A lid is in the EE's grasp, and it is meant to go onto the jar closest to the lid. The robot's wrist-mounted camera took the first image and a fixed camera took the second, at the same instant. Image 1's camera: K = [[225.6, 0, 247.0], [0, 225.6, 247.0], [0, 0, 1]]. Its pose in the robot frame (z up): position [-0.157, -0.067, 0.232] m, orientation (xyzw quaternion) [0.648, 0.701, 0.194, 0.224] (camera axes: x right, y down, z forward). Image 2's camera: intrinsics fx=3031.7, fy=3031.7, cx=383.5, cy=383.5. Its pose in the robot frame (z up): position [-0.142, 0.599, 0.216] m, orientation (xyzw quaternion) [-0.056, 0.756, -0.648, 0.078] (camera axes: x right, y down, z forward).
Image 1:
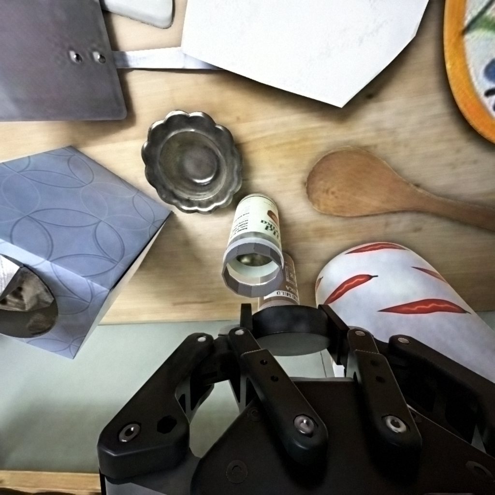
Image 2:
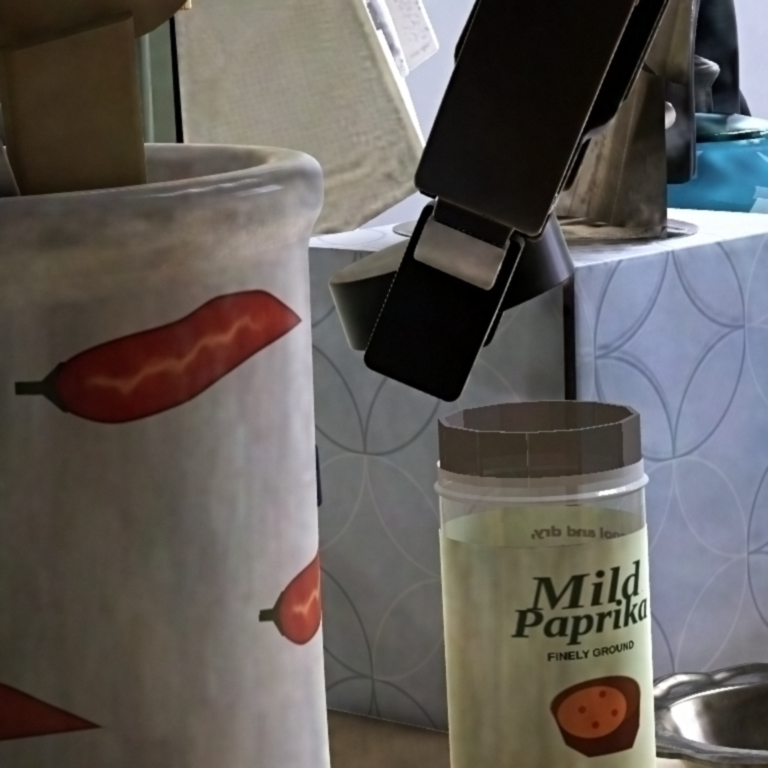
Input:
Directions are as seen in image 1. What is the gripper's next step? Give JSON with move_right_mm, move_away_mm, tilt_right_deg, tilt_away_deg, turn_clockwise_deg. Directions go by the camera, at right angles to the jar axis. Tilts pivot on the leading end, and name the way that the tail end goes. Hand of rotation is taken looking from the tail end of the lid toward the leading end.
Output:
{"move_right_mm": -23.3, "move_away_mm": -15.0, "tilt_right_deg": -2, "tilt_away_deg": -17, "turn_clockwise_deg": 0}
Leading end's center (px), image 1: [286, 321]
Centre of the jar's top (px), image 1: [252, 276]
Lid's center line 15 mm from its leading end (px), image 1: [289, 345]
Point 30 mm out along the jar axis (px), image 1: [250, 308]
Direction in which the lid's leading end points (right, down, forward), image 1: [0.00, -0.78, 0.63]
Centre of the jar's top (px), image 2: [538, 416]
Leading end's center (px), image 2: [462, 308]
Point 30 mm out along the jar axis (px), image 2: [533, 283]
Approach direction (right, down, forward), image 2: [0.05, 0.99, 0.15]
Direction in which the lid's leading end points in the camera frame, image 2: [0.33, 0.93, 0.16]
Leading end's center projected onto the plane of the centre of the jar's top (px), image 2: [467, 435]
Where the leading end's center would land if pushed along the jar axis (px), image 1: [283, 290]
